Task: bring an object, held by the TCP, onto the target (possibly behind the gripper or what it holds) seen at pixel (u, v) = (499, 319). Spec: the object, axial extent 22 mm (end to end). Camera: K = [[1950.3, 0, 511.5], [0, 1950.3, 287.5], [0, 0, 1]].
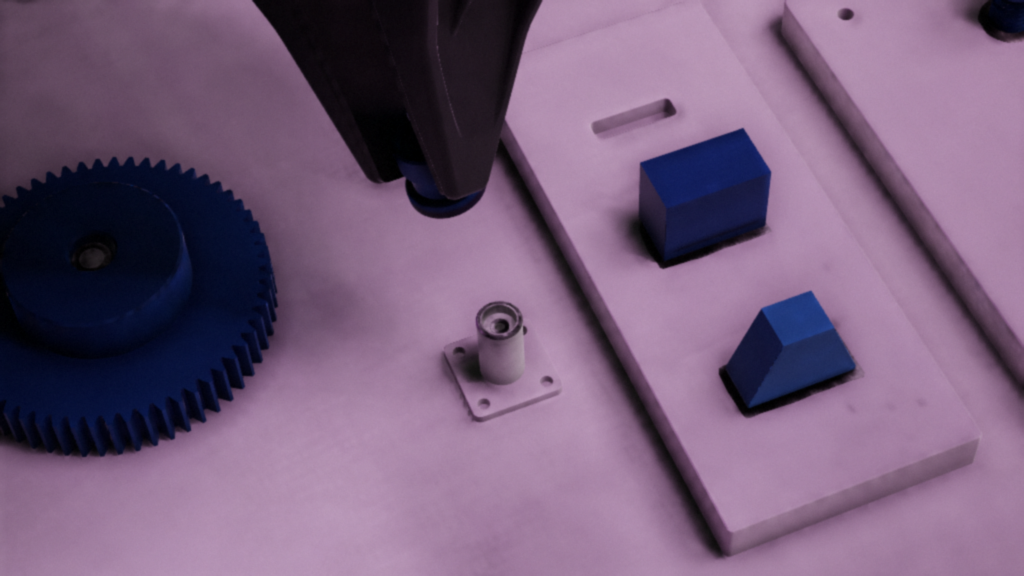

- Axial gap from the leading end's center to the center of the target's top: 27.7 mm
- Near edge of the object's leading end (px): [450, 219]

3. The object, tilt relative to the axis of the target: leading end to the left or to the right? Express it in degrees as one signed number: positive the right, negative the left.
11

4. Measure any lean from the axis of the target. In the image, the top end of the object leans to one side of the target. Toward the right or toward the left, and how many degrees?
Toward the left, 11°

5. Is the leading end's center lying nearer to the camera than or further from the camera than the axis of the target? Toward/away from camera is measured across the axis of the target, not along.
Further
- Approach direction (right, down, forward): [0.03, 0.59, 0.81]
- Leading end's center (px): [448, 187]
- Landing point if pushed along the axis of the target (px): [457, 285]
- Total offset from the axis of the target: 10.7 mm
